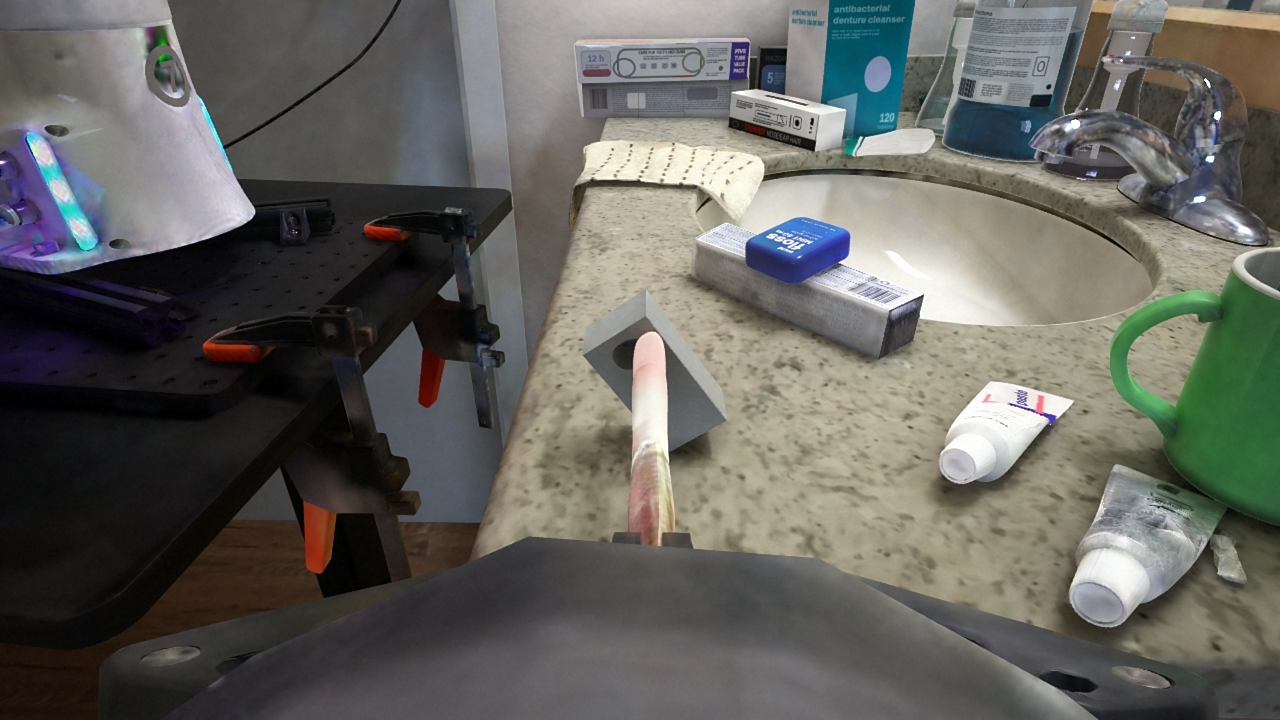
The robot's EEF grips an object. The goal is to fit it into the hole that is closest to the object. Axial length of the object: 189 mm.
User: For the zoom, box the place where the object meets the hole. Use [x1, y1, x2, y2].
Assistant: [590, 260, 730, 400]
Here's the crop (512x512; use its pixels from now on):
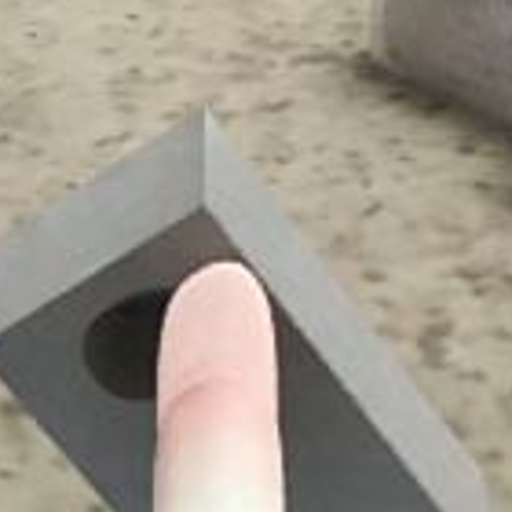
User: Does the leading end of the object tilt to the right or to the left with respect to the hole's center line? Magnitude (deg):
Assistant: 0 degrees
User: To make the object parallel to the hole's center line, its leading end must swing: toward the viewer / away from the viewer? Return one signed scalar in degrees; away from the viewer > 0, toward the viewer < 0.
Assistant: 1
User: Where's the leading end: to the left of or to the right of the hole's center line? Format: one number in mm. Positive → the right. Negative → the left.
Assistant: 6.9
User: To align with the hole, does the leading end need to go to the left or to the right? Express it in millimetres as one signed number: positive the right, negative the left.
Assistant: -6.9
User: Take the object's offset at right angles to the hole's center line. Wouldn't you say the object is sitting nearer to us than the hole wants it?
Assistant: Yes
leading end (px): (216, 285)
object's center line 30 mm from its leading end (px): (216, 438)
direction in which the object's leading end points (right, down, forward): [0.01, -0.51, 0.86]
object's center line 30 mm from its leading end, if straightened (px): (217, 434)
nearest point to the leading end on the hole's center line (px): (150, 350)
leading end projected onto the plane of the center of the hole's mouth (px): (216, 279)
